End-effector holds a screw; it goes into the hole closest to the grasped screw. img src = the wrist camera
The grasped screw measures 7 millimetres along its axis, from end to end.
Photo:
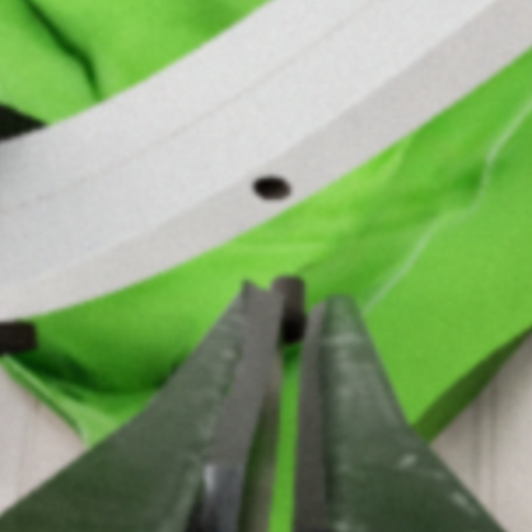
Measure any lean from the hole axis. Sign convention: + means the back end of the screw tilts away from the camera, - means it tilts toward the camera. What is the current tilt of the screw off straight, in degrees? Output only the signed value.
-11
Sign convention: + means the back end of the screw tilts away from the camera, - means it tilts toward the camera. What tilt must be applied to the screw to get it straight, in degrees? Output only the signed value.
+11
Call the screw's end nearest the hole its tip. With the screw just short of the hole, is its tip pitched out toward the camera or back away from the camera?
Back away from the camera
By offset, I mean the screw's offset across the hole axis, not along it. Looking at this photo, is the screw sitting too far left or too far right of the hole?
It's sitting too far right.
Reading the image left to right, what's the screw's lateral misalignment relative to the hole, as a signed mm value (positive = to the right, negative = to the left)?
+3 mm
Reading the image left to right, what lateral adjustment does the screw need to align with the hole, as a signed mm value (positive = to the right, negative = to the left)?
-3 mm
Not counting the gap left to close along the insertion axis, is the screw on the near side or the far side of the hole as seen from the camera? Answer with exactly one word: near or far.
far
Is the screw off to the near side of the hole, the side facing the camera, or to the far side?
far
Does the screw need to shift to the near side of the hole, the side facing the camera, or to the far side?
near
